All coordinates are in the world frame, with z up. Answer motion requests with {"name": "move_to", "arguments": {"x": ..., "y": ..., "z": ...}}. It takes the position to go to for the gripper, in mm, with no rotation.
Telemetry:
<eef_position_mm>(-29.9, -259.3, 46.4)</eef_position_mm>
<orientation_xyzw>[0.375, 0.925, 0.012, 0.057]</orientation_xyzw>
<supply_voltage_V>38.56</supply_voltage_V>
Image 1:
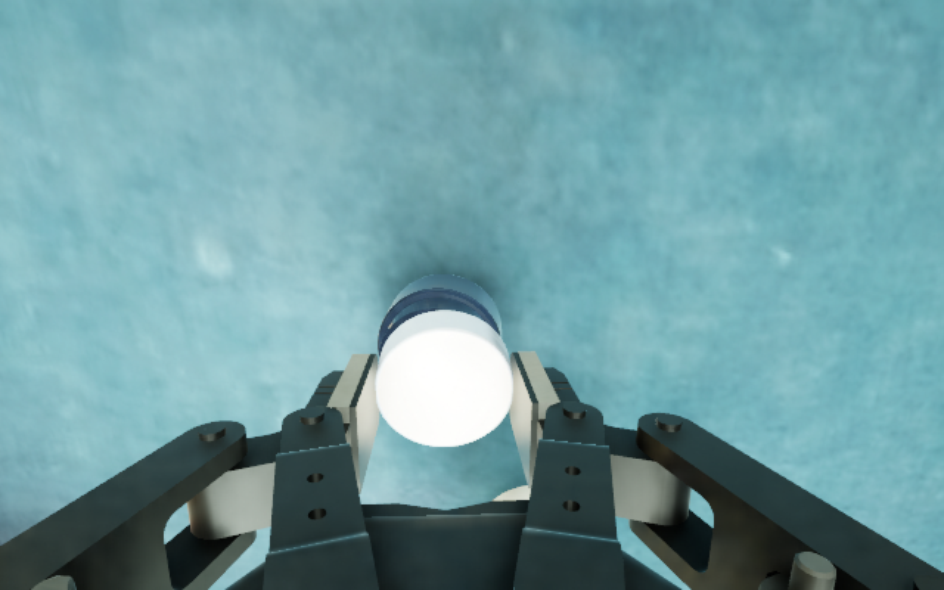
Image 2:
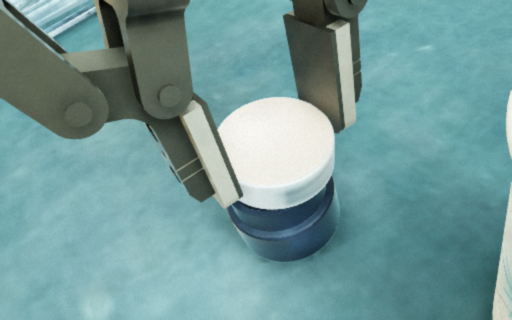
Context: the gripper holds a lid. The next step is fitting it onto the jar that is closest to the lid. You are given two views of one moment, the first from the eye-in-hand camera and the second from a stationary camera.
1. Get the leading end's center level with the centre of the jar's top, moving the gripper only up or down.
{"name": "move_to", "arguments": {"x": -29.9, "y": -259.3, "z": 42.9}}
